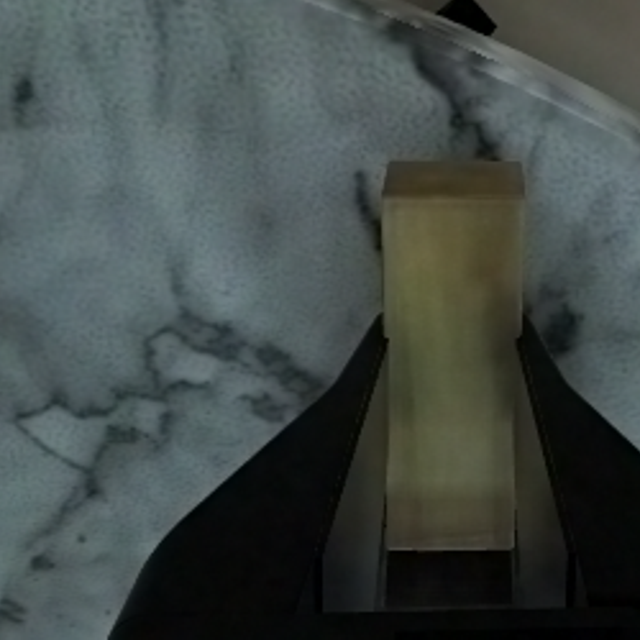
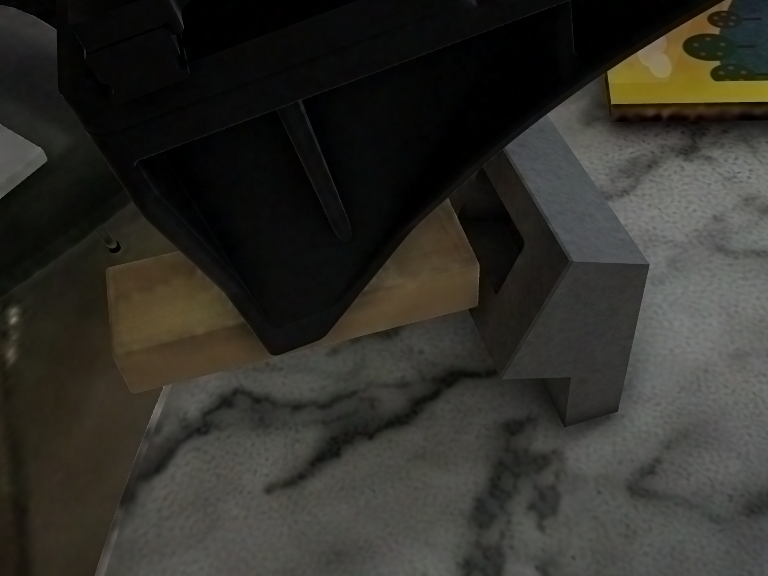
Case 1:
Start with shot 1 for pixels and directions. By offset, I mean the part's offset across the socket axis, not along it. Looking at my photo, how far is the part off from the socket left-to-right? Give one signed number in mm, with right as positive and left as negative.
+0.7 mm

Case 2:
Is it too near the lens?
No

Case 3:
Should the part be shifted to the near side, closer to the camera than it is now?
Yes

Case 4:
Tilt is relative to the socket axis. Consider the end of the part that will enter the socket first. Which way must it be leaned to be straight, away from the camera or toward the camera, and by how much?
Away from the camera, 22°
